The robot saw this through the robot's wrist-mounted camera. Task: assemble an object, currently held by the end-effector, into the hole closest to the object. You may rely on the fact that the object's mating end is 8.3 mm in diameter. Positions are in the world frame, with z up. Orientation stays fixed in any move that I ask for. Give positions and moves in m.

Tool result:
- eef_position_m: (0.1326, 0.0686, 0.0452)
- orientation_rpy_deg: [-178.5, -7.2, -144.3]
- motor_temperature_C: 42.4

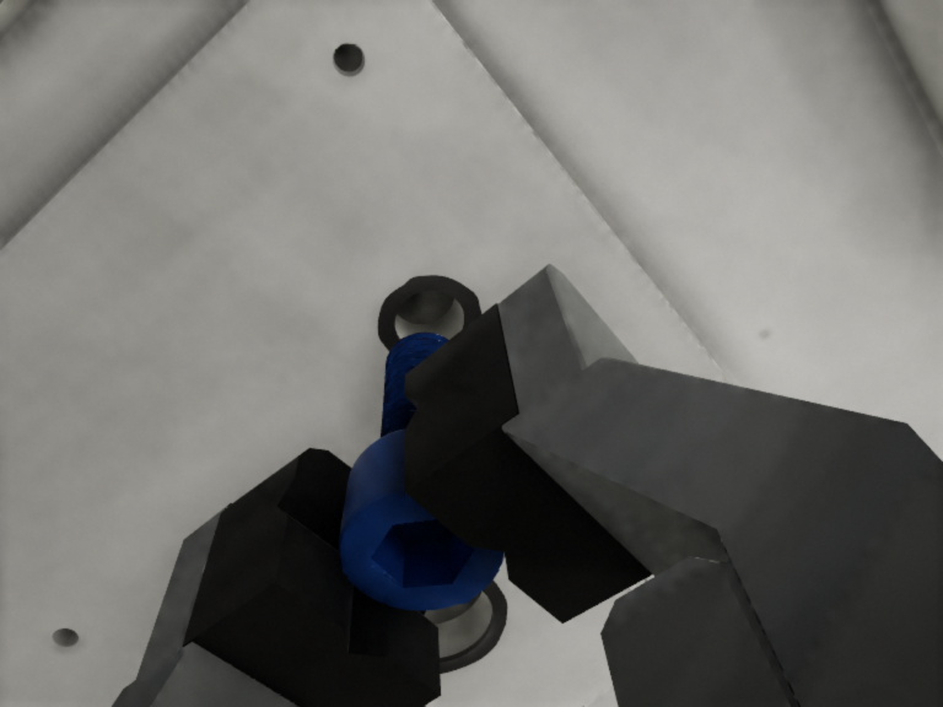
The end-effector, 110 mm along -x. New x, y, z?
(0.0226, 0.0686, 0.0452)
